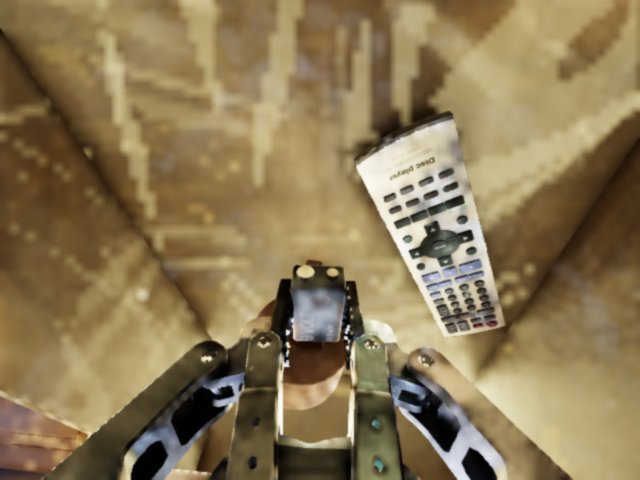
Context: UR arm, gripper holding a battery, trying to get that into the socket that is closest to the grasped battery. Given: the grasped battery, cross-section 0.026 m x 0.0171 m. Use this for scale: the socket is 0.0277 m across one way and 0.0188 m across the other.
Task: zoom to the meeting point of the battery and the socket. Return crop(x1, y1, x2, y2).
crop(250, 250, 390, 390)
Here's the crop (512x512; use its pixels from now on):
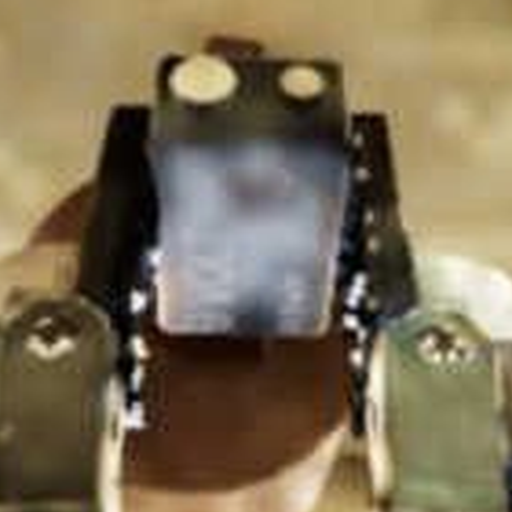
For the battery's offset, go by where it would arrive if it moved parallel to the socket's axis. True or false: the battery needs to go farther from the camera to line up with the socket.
True
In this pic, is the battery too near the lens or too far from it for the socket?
Too near
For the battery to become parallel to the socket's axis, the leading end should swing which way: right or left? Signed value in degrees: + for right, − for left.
-5
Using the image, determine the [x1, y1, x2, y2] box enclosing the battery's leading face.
[158, 242, 325, 340]
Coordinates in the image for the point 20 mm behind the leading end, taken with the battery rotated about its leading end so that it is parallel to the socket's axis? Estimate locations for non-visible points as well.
x=257, y=218
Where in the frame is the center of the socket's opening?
x=194, y=299
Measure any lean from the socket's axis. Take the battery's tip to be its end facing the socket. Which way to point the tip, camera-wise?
Away from the camera.
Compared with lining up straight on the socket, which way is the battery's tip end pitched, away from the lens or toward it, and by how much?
Toward the lens, 2°
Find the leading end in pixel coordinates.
x=243, y=289
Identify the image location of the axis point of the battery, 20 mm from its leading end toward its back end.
x=246, y=212
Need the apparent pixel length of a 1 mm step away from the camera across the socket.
5.5
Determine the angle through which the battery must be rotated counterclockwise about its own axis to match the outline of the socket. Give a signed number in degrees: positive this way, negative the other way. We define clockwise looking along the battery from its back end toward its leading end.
-5
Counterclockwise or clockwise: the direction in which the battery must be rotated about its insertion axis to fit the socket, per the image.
clockwise
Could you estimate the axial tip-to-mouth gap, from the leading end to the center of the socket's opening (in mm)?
8.5
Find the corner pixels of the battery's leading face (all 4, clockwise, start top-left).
x=167, y=242, x=321, y=247, x=325, y=340, x=158, y=335
